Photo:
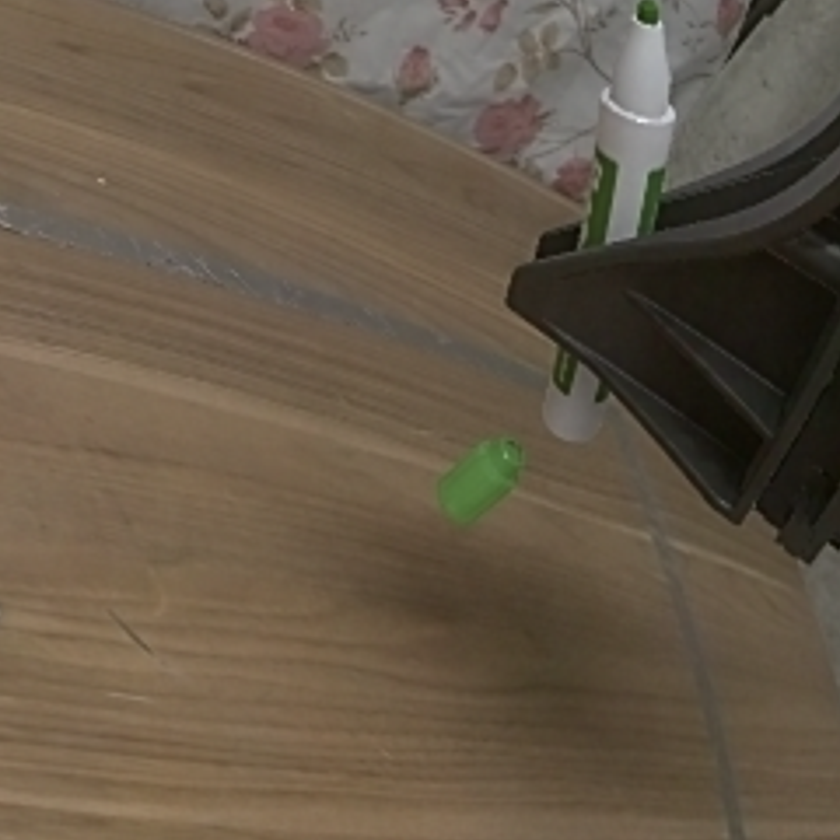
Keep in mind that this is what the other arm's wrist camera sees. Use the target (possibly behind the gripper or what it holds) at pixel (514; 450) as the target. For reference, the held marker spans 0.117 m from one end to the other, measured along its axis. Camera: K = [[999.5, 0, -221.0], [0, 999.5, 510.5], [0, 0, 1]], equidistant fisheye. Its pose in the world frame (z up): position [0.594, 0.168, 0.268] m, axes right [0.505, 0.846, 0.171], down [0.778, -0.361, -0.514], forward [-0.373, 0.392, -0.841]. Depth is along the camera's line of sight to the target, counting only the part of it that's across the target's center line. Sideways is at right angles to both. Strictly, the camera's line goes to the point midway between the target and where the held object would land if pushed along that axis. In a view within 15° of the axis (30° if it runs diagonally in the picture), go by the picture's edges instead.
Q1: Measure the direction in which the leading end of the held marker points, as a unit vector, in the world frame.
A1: [0.42, 0.28, -0.86]

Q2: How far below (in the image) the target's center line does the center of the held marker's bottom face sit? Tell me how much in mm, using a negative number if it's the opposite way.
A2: 4.4

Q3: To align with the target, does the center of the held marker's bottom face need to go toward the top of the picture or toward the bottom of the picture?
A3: Up

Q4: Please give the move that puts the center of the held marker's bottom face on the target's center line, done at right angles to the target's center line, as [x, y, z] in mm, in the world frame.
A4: [-4.3, 3.9, 0.0]

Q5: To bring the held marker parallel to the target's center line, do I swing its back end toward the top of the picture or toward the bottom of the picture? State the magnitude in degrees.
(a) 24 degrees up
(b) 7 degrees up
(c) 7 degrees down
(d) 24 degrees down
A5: d

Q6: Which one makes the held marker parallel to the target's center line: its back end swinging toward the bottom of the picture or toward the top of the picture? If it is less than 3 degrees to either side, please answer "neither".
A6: Down

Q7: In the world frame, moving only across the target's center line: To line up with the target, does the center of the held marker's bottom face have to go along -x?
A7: Yes

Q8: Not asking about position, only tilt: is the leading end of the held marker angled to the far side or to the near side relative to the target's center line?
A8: Far side

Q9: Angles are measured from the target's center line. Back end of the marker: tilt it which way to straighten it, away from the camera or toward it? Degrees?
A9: Away from the camera, 19°

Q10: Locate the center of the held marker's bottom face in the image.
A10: (570, 421)

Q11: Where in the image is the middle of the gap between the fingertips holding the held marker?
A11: (523, 267)

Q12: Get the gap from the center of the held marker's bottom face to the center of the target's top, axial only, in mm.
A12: 22.6 mm

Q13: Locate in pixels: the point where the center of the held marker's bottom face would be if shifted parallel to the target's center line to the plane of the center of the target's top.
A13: (518, 467)
